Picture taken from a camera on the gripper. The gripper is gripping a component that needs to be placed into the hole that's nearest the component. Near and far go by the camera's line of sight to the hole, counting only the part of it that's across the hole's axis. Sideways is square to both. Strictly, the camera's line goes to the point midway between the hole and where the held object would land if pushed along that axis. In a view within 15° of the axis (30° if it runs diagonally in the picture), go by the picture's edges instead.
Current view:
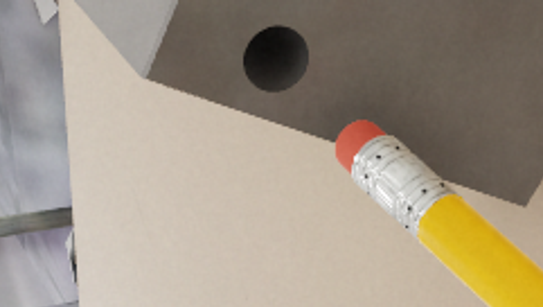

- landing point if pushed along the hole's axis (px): x=300, y=88
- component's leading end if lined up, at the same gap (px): x=332, y=113
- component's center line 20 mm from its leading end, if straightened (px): x=447, y=232
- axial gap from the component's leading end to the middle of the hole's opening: 13 mm
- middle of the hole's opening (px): x=276, y=59
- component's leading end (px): x=354, y=141
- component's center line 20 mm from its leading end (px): x=459, y=237

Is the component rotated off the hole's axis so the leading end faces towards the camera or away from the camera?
towards

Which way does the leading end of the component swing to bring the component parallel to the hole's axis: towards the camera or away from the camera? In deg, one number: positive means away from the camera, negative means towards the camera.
+7

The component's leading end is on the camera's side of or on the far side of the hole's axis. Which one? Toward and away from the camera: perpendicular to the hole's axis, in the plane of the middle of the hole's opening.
far side
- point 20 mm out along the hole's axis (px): x=362, y=143
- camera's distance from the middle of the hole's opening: 12.2 cm

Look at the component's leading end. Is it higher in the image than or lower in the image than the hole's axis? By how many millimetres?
0 mm

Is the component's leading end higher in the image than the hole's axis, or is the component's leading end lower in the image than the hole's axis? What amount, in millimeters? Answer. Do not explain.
0 mm
